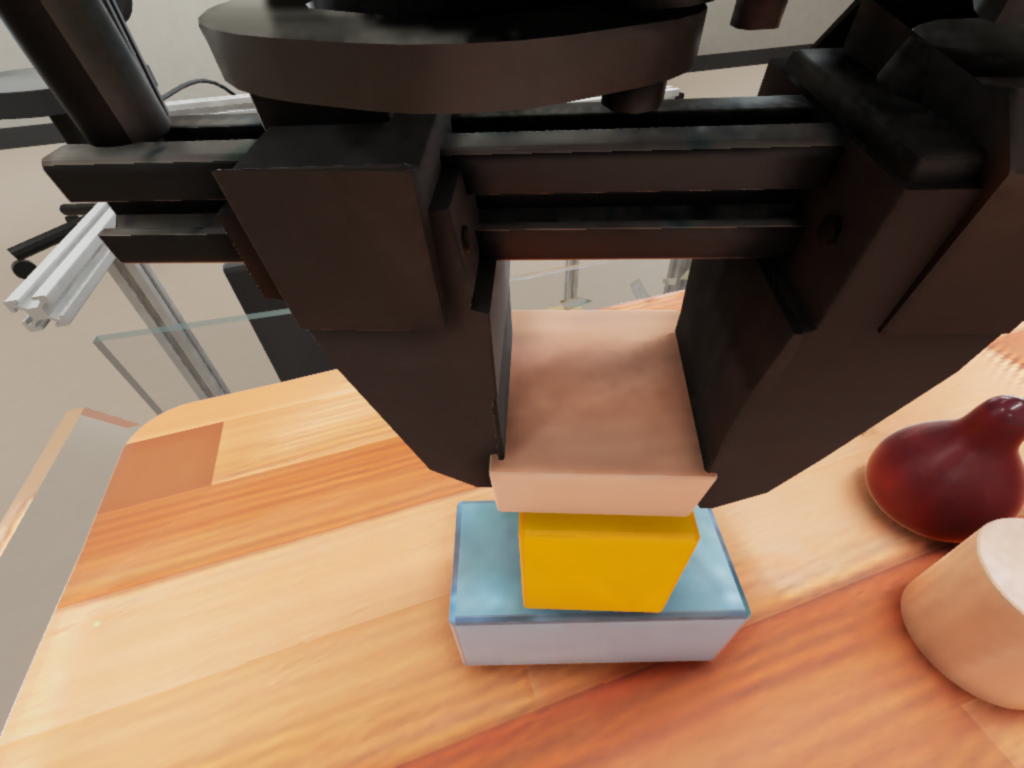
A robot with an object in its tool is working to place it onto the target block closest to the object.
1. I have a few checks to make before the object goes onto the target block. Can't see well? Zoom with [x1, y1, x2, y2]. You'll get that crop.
[370, 210, 820, 660]
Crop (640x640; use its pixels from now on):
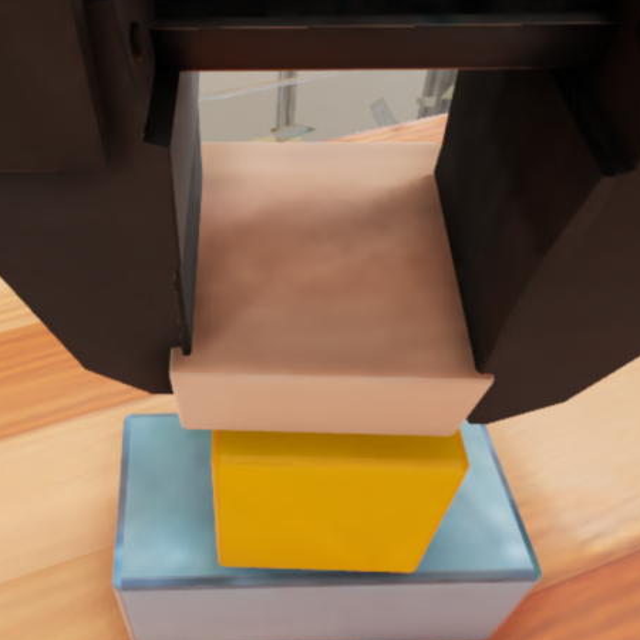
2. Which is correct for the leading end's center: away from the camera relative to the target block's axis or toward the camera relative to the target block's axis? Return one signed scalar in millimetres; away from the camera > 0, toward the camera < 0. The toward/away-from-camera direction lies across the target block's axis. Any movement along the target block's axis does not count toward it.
2
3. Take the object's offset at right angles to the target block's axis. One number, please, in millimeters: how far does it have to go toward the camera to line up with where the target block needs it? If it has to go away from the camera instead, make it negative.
+2 mm
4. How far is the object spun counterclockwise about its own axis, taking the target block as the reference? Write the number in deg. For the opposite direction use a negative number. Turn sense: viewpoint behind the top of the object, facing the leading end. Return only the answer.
-1
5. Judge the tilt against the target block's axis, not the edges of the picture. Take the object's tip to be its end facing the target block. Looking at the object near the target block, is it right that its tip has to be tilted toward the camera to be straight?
Yes
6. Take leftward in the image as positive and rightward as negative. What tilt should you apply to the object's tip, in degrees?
-2°
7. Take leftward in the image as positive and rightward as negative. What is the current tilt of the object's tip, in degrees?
2°
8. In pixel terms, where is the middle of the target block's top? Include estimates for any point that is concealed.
(327, 355)
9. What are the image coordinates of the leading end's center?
(309, 314)
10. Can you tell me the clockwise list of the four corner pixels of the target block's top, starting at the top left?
(216, 270), (419, 271), (475, 468), (208, 462)
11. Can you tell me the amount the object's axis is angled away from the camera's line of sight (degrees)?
30 deg
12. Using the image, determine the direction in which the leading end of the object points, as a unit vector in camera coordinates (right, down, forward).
[0.05, 0.58, 0.81]
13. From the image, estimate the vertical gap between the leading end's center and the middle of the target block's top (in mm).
5 mm
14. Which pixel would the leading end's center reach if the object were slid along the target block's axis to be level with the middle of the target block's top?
(306, 341)
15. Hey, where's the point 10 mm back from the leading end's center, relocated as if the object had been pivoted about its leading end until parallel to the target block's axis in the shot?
(316, 255)
